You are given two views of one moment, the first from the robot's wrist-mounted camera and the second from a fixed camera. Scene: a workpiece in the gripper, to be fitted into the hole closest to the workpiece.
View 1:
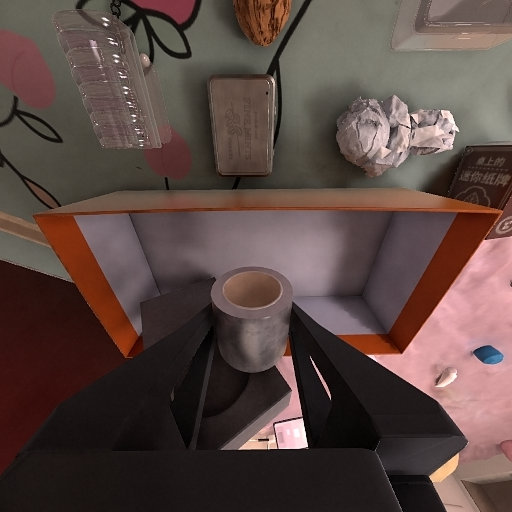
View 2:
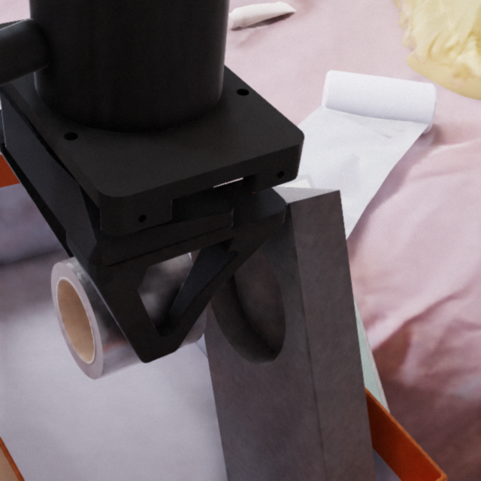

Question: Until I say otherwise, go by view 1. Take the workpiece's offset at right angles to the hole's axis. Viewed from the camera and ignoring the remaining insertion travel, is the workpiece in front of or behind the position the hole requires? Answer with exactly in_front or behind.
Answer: behind
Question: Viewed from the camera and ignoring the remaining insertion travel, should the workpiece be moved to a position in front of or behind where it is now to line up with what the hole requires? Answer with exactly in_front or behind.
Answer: in_front
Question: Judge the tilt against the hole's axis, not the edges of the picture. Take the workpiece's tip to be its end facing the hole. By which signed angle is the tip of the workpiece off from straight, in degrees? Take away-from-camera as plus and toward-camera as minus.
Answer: -3°
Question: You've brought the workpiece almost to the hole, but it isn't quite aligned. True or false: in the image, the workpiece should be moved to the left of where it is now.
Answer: True
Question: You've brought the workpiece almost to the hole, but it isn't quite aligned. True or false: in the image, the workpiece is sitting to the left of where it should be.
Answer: False
